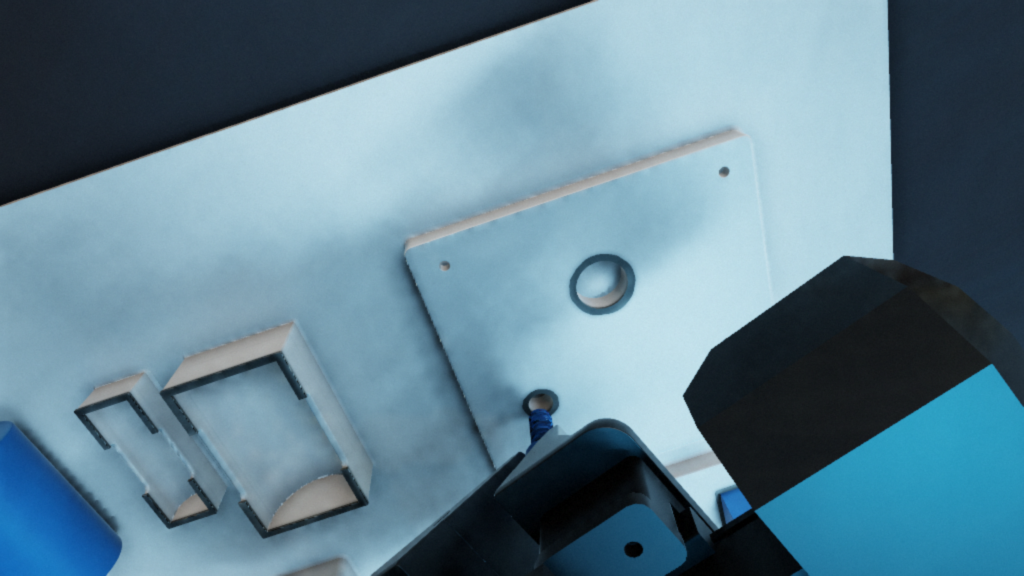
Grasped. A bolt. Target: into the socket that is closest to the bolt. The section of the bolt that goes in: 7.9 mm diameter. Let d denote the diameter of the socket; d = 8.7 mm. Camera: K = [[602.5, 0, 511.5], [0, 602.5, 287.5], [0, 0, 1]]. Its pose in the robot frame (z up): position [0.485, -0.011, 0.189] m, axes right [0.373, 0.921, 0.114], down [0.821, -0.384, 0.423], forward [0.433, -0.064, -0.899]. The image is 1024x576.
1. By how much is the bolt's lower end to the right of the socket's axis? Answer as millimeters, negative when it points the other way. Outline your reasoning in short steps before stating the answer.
Leading end at x=540, y=418, socket at x=541, y=403
Gap along the axis ≈ 5.7 mm
Pushed straight in, it lands at x=537, y=408
Its miss has a component of 4.2 px left
Scale that way ≈ 2.83 px/mm
Offset = 4.2 / 2.83 = 1.5 mm
Answer: -1.5
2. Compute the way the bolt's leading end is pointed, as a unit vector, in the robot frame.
[0.08, 0.06, -0.99]
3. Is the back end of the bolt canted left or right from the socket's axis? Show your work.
Leading end at x=540, y=418
10 mm back along its center line: x=542, y=435
If it were straight, that would be at x=544, y=436
The difference has a component of 2.2 px left
At about 3.02 px/mm, that's 2.2 / 3.02 = 0.7 mm
Its back end leans asin(0.7 / 10) = 4° that way, so its leading end points right
Answer: Left
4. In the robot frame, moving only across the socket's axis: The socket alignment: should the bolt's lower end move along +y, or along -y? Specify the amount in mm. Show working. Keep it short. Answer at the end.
Move right ≈ 1.5 mm, along [0.16, 0.99, 0.00]
Move to the far side ≈ -1.5 mm, along [0.99, -0.16, 0.00]
y: 1.5 × 0.99 + -1.5 × -0.16 = 1.7 mm
Answer: +y, 1.7 mm
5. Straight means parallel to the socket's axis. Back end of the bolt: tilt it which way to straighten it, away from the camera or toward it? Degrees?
Away from the camera, 4°
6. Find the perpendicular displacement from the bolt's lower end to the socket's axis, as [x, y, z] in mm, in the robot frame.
[-1.2, 1.7, 0.0]
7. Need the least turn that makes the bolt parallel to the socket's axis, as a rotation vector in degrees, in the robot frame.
[-3, 5, 0]
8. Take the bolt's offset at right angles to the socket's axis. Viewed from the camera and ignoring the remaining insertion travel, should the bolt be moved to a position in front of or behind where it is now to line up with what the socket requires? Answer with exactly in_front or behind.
in_front
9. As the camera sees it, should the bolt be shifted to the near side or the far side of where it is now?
the near side
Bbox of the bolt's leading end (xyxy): [528, 408, 551, 427]
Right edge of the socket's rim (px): x=553, y=400
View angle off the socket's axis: 37°
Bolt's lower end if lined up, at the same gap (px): x=543, y=413
